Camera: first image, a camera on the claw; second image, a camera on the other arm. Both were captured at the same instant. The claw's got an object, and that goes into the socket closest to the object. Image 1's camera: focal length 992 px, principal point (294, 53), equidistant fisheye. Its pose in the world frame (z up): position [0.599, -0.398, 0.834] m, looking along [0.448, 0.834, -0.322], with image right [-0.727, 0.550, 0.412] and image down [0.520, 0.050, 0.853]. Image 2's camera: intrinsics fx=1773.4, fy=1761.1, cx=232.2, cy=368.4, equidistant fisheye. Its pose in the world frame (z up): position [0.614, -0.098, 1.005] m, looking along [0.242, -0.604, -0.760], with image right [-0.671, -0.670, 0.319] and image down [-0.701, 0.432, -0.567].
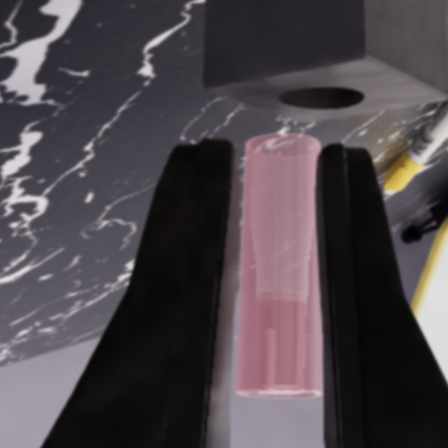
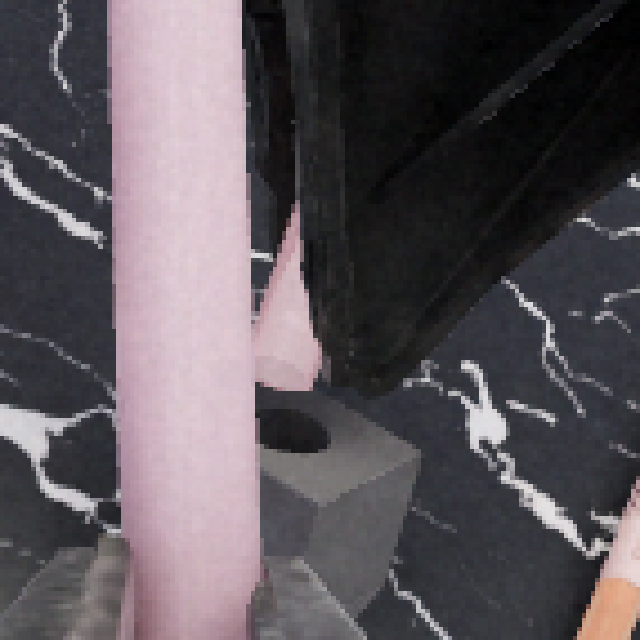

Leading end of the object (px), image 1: (284, 145)
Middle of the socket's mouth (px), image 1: (322, 98)
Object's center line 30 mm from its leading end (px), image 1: (281, 337)
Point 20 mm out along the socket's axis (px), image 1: (322, 226)
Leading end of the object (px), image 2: (277, 372)
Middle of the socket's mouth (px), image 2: (287, 430)
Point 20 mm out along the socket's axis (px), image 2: (314, 320)
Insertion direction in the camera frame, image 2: [-0.18, 0.86, 0.48]
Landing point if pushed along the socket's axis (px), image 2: (268, 410)
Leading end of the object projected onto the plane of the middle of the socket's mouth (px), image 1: (284, 101)
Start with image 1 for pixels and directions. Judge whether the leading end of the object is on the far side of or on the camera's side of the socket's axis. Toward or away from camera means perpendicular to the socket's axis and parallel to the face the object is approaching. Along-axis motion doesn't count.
Far side
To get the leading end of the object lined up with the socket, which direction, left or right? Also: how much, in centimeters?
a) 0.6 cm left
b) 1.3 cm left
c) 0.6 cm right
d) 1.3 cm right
c
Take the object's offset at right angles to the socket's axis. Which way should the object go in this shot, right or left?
It should go right.
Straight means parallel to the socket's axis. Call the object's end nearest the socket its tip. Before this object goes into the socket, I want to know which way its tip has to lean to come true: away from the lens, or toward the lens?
Toward the lens
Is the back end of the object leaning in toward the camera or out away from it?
toward
